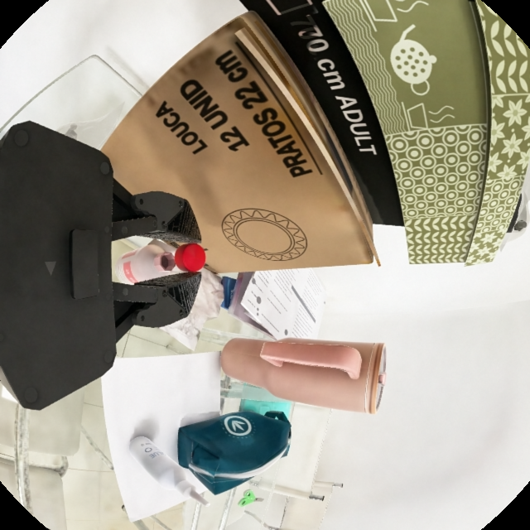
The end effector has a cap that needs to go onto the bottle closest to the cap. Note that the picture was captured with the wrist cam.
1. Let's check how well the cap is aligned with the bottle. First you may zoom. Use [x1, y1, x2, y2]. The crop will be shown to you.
[130, 190, 230, 290]
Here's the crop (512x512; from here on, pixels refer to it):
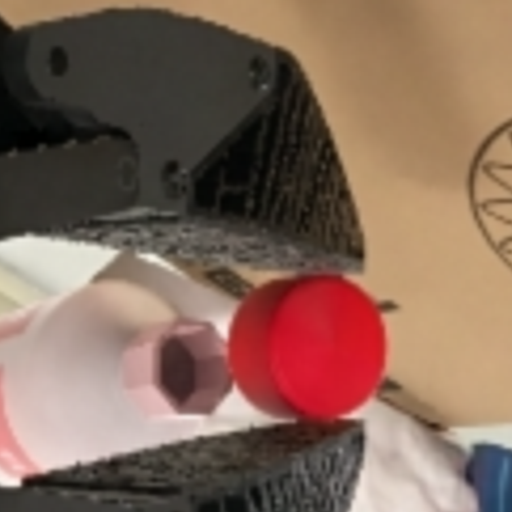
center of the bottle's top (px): (194, 366)
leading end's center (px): (284, 349)
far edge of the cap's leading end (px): (342, 339)
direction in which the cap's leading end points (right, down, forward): [-0.76, 0.00, 0.65]
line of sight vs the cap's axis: 30 deg
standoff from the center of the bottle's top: 26.0 mm
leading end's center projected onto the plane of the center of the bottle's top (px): (205, 363)
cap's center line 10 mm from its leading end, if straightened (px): (320, 342)

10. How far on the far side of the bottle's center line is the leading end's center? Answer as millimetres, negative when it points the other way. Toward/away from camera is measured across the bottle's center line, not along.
2.5

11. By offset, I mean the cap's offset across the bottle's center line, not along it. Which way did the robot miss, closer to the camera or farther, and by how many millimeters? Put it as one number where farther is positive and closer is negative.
+2.5 mm

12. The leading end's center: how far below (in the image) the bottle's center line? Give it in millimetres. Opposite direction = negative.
-0.1

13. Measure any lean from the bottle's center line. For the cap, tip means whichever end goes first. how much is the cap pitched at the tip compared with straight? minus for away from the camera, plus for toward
-6°

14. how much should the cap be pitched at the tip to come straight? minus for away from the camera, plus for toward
+6°

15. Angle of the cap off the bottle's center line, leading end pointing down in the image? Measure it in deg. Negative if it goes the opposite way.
-4
